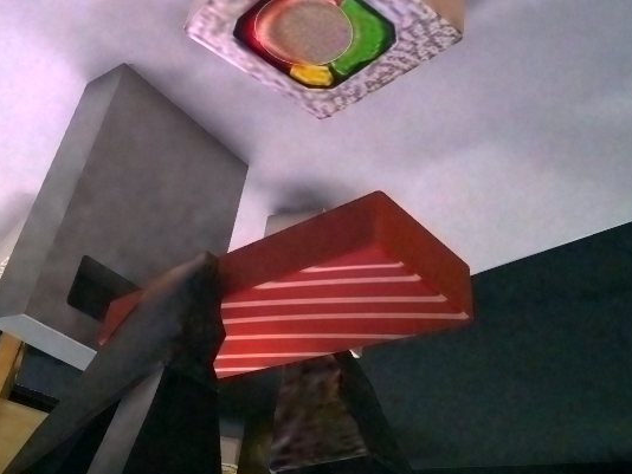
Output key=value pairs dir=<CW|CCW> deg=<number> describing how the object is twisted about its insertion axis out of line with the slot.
dir=CW deg=2
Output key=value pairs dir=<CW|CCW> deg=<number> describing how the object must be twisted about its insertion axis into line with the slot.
dir=CCW deg=2
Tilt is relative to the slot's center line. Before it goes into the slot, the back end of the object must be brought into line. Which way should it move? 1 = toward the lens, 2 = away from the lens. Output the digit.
2
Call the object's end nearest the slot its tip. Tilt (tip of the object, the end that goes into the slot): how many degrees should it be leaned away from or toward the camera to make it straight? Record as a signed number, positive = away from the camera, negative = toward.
-2°
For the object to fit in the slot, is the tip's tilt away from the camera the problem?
Yes
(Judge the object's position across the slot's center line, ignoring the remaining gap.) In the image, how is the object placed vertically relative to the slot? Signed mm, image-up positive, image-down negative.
-10 mm
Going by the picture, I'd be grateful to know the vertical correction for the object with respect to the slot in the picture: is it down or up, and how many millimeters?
Up, 10 mm
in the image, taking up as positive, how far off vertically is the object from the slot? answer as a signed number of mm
-10 mm
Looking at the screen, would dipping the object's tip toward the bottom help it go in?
No
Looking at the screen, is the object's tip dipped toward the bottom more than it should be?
Yes
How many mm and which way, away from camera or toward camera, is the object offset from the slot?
3 mm away from the camera.
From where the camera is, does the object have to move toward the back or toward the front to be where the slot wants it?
front
